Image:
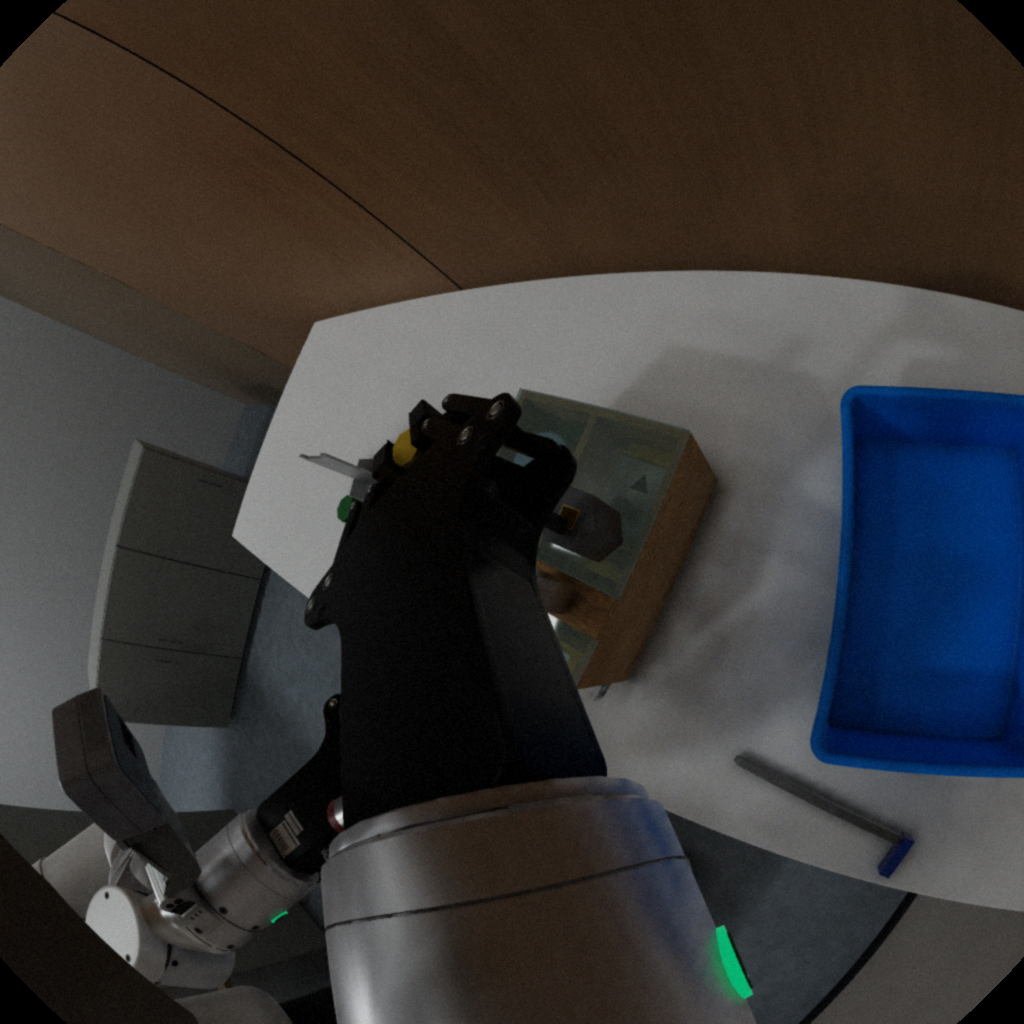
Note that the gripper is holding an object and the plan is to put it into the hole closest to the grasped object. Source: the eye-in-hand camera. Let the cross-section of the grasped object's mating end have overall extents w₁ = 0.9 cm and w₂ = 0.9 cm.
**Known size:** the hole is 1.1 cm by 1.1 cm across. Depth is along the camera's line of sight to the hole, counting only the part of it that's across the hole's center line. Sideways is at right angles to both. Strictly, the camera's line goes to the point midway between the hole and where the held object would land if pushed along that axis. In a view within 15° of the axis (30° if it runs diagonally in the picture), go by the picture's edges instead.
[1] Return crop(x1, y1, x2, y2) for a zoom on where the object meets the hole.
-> crop(510, 490, 610, 590)
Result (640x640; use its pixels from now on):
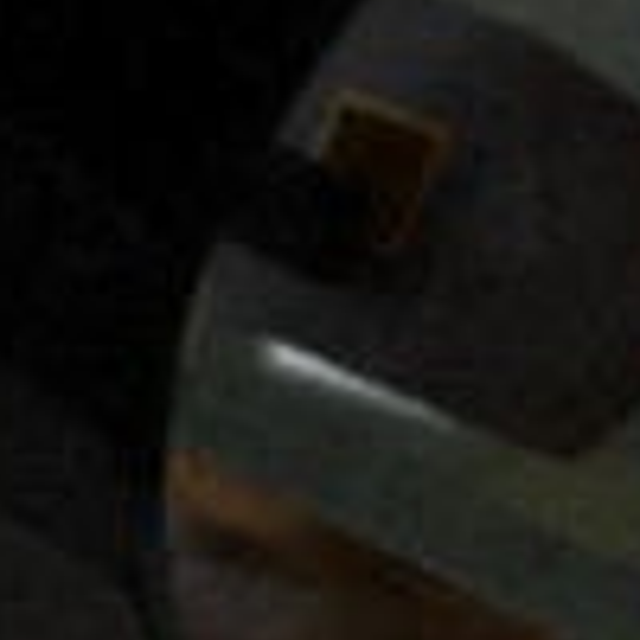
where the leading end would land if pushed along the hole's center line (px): (337, 233)
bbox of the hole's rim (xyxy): [295, 97, 443, 251]
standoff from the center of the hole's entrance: 0.8 mm
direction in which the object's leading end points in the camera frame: [0.55, 0.26, 0.79]
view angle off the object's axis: 32°
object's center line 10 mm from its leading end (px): (278, 203)
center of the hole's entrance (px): (368, 173)
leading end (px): (332, 230)

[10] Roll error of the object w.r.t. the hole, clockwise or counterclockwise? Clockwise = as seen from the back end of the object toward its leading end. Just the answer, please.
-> clockwise
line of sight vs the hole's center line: 31°
